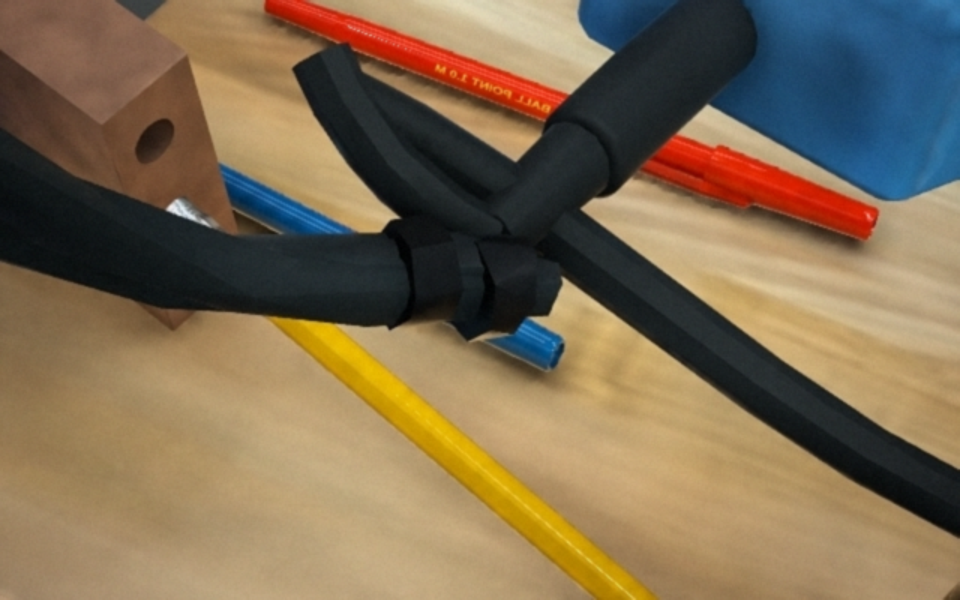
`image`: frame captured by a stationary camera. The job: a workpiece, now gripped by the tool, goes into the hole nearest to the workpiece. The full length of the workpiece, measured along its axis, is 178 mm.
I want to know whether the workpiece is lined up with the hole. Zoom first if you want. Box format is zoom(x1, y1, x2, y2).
zoom(20, 50, 240, 270)
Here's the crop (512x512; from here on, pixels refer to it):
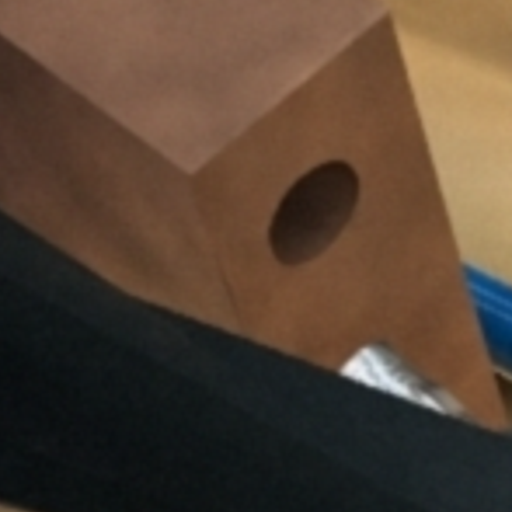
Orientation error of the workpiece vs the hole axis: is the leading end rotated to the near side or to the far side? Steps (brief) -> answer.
If it were straight, the workpiece would be seen about 57° from end-on
It's seen about 69° from end-on
Its back end leans 69 - 57 = 12° to the far side, so its leading end points to the near side
So: near side
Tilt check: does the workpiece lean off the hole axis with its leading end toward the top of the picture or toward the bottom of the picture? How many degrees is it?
3 degrees up
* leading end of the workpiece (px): (356, 380)
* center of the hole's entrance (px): (313, 213)
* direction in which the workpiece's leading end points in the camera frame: [-0.75, -0.62, 0.24]
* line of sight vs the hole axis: 56 degrees
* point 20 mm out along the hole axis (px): (487, 341)
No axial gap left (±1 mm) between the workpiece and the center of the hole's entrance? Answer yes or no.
no
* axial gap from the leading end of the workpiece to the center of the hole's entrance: 11.8 mm
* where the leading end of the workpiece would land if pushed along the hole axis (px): (255, 303)
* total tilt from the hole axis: 12 degrees
